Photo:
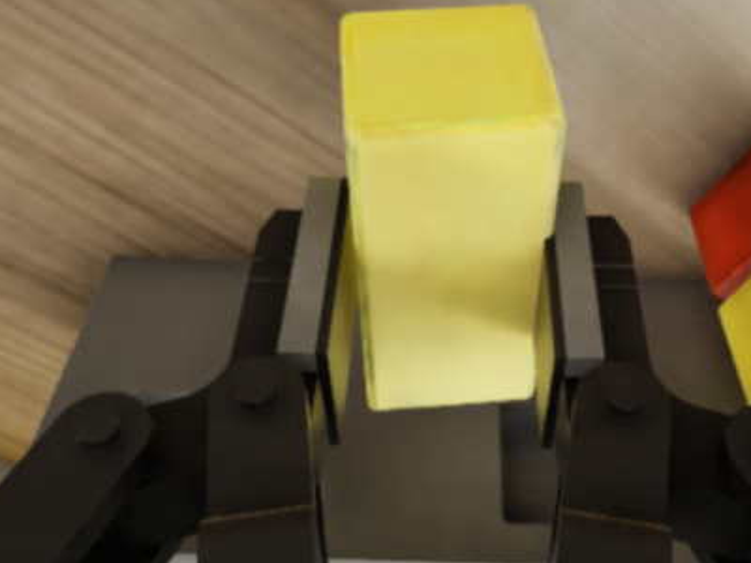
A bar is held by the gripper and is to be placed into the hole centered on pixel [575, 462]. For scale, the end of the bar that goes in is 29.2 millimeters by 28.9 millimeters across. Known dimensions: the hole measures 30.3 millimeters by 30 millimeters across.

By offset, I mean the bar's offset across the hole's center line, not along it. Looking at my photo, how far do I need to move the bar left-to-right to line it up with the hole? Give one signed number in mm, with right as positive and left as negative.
+28.0 mm
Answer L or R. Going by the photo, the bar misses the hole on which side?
L
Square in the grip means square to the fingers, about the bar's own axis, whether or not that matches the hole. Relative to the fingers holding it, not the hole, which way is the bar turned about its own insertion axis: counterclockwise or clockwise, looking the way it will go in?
Counterclockwise
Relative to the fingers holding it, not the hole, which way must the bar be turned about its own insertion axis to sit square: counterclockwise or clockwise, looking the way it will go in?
Clockwise
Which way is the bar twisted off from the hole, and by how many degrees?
Counterclockwise, 7°
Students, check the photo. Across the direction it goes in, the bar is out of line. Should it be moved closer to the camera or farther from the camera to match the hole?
Closer
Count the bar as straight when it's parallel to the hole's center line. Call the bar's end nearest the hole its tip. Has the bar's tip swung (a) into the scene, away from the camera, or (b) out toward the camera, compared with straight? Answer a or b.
a
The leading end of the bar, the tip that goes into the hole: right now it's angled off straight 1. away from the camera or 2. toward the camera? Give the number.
1
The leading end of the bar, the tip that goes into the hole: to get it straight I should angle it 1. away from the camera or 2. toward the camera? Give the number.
2
